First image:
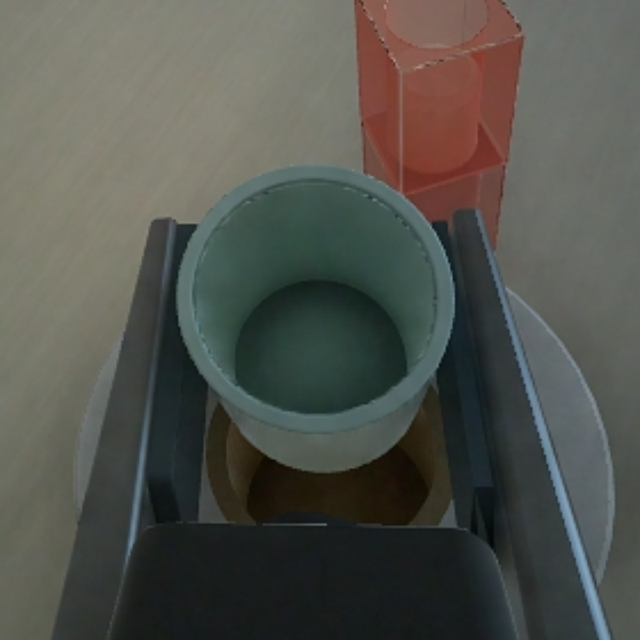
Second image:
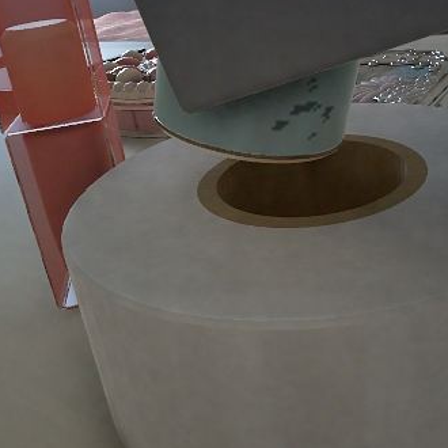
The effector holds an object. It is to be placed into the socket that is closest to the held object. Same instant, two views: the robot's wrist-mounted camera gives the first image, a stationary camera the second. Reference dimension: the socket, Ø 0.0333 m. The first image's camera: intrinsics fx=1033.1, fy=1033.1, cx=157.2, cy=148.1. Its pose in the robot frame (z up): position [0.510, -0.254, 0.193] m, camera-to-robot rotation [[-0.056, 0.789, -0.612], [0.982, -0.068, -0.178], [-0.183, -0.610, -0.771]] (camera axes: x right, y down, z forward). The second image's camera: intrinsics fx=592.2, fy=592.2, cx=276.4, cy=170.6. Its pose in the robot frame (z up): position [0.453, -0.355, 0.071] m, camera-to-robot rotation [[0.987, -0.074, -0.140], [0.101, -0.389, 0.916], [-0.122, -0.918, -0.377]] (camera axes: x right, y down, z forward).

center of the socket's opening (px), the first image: (329, 448)
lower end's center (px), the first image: (319, 367)
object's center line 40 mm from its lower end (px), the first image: (313, 307)
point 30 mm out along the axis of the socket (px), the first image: (317, 364)
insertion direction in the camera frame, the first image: [0.18, 0.61, 0.77]
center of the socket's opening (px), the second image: (310, 173)
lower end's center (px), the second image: (249, 129)
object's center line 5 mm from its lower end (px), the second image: (252, 101)
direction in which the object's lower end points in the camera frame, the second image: [-0.15, 0.92, 0.37]
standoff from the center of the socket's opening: 9.2 mm
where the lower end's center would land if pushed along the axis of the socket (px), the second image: (256, 178)
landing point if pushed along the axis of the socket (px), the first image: (323, 392)
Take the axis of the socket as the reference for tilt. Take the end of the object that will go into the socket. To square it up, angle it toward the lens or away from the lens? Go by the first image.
Toward the lens
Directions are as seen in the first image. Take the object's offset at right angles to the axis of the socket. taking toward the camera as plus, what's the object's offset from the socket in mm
-9.6 mm
